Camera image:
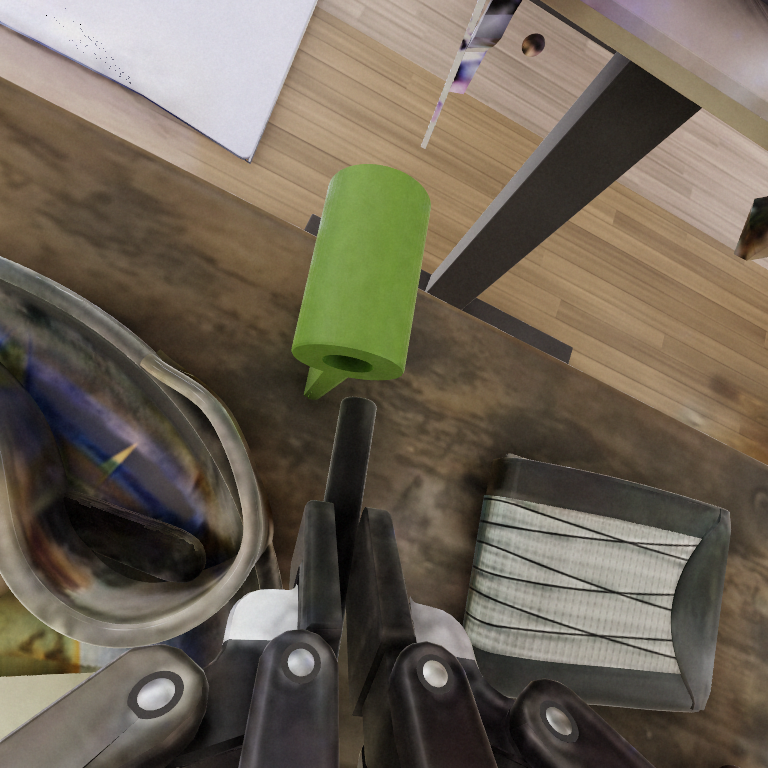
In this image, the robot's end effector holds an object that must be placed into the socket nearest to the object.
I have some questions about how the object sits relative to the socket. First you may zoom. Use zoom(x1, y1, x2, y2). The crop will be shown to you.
zoom(260, 340, 510, 590)
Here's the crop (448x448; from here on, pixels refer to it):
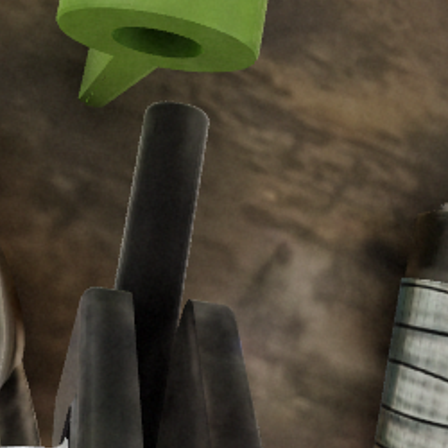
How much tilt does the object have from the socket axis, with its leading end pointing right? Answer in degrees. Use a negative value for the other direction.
-1
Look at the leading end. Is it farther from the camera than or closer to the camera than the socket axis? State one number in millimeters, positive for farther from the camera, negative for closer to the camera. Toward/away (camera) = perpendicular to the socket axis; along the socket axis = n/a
2.4
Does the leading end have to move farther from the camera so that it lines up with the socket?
No
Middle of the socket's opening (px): (157, 43)
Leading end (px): (178, 107)
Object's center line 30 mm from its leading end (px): (145, 306)
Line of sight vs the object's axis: 78°
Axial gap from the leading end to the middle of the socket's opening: 8.8 mm
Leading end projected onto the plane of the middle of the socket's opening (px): (188, 53)
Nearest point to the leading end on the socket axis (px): (146, 98)
